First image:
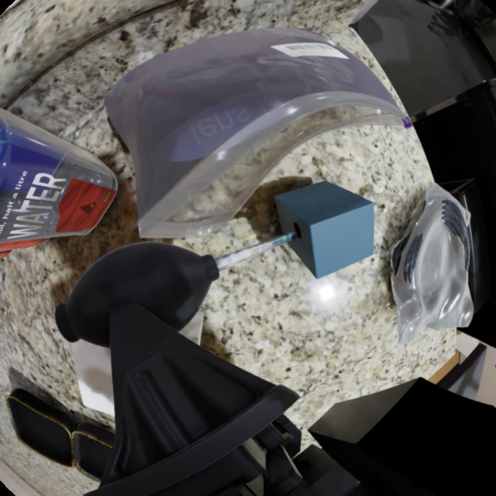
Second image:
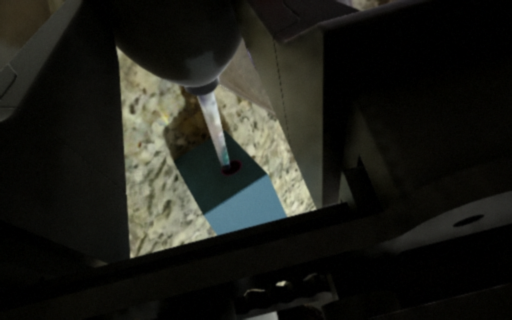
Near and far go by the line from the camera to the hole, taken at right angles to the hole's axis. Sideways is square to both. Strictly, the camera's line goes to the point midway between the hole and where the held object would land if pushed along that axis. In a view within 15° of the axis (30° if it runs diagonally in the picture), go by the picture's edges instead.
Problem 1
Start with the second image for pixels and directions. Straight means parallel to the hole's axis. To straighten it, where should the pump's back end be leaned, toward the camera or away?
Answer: It should be leaned away from the camera.
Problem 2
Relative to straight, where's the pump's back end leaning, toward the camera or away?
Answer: It's leaning toward the camera.
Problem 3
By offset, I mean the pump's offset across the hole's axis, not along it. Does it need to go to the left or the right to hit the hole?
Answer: right
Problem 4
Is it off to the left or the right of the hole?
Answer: left
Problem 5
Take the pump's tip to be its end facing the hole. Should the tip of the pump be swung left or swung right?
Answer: It should be swung right.
